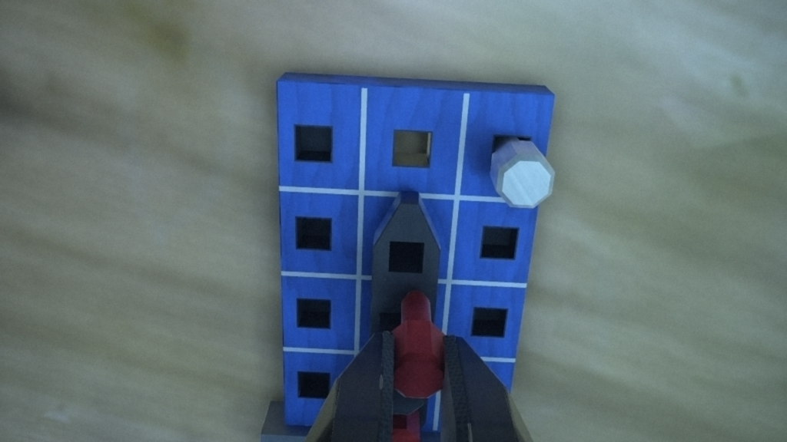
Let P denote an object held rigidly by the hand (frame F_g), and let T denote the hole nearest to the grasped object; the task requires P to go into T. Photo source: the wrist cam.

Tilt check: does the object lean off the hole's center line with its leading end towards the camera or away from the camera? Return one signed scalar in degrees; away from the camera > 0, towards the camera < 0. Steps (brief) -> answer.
If it were straight, the object would be seen about 30° from end-on
It's seen about 35° from end-on
Its rear end leans 35 - 30 = 5° away from the camera, so its leading end points towards the camera
Answer: -5

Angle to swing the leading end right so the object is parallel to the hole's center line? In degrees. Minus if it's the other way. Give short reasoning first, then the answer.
Leading end at (415, 297)
20 mm back along its center line: (417, 355)
If it were straight, that would be at (416, 348)
The difference has a component of 0.4 px right
At about 5.09 px/mm, that's 0.4 / 5.09 = 0.1 mm
Its rear end leans asin(0.1 / 20) = 0° that way
Answer: 0

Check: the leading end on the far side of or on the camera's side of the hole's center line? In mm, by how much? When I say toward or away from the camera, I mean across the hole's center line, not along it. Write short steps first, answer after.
Leading end at (415, 297), hole at (406, 257)
Gap along the axis ≈ 1.5 mm
Pushed straight in, it lands at (415, 293)
Its miss has a component of 36.7 px away from the camera
Scale that way ≈ 3.93 px/mm
Offset = 36.7 / 3.93 = 9.3 mm
Answer: far side, 9.3 mm

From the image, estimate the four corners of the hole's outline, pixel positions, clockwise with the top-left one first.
(389, 240), (424, 242), (422, 273), (388, 271)

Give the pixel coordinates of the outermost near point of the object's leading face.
(415, 287)

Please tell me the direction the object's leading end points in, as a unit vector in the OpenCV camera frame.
[0.01, -0.46, 0.89]

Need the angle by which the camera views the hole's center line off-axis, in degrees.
27 degrees

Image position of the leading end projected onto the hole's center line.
(406, 260)
